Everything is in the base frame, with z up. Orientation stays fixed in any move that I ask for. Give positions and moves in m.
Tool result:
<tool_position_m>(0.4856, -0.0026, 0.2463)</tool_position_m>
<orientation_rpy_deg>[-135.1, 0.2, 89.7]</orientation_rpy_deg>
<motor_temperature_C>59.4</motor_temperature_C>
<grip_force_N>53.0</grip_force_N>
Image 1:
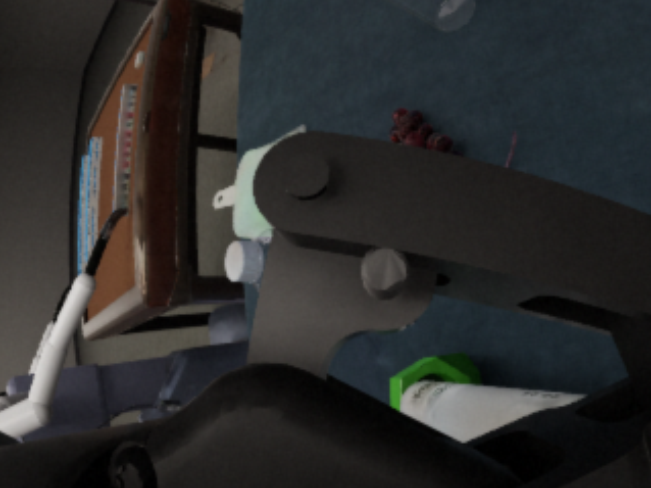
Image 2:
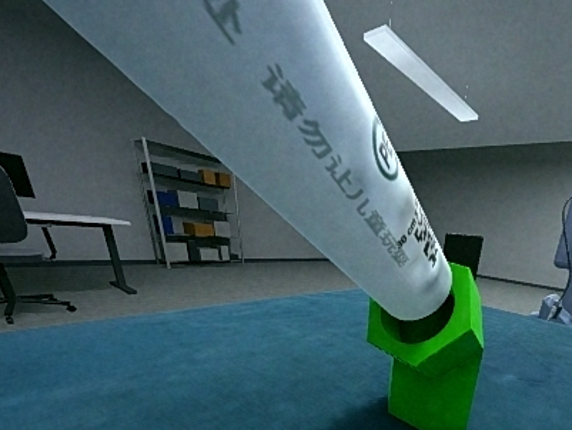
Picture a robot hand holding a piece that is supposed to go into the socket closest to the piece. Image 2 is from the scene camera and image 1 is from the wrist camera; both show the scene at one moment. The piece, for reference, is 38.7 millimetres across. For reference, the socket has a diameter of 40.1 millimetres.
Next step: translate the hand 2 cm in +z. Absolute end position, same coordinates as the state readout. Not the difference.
(0.4856, -0.0026, 0.2663)
